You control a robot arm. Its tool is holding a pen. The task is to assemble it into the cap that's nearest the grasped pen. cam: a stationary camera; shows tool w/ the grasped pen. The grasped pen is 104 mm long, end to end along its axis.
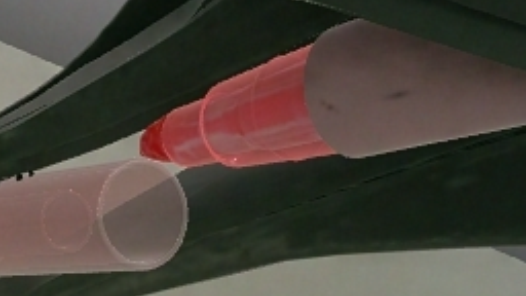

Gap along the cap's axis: 4.9 mm
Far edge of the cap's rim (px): (181, 207)
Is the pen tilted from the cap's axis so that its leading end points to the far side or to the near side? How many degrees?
Near side, 5 degrees
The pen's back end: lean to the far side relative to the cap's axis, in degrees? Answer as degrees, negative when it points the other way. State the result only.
5
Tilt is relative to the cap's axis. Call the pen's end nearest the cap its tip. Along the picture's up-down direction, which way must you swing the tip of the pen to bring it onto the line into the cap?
Upward
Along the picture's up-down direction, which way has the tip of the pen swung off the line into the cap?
Downward
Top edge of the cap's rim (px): (137, 165)
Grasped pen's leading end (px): (142, 146)
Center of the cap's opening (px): (143, 213)
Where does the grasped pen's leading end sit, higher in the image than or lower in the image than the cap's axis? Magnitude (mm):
Higher, 7.2 mm
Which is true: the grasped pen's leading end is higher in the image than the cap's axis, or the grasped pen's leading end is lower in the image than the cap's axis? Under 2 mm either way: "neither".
Higher
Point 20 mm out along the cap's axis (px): (269, 201)
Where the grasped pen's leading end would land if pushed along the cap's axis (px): (115, 151)
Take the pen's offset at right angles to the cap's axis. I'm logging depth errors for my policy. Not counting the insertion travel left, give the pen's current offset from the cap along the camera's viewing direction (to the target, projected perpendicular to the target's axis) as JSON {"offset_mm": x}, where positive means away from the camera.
{"offset_mm": -2.7}
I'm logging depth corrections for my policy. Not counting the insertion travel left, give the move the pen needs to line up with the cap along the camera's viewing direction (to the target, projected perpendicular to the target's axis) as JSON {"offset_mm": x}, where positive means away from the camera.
{"offset_mm": 2.7}
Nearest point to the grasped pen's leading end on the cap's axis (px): (170, 211)
